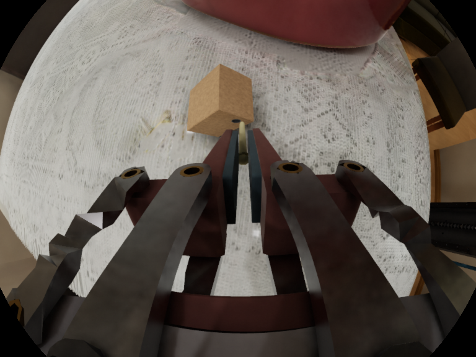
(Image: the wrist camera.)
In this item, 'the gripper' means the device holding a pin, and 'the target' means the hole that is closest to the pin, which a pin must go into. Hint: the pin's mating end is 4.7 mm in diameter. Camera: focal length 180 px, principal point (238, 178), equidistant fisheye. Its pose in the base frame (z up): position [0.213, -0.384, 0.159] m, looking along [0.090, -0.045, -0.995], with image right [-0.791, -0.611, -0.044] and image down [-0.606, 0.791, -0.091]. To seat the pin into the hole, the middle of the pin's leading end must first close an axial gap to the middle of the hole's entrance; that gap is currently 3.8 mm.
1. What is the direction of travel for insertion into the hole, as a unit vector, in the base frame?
[0.63, -0.78, 0.00]
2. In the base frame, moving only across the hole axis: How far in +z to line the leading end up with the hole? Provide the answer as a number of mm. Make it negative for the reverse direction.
-5.9
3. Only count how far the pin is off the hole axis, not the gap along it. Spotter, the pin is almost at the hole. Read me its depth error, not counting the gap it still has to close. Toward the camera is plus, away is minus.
+6.1 mm
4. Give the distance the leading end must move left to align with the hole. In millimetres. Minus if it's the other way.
4.1
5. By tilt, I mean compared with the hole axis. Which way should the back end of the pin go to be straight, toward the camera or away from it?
Away from the camera, by 8°.
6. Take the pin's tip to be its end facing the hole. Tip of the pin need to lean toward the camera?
Yes
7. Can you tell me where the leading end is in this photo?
(242, 122)
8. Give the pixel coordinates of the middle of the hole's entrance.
(236, 121)
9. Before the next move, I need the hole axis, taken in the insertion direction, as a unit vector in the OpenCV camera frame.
[-0.02, -1.00, 0.09]
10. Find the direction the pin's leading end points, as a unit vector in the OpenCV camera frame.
[-0.02, -0.97, 0.23]
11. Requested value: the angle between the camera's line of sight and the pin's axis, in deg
59 degrees
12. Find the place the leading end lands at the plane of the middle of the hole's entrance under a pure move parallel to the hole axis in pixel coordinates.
(241, 117)
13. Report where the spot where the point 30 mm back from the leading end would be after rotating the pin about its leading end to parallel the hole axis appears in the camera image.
(243, 166)
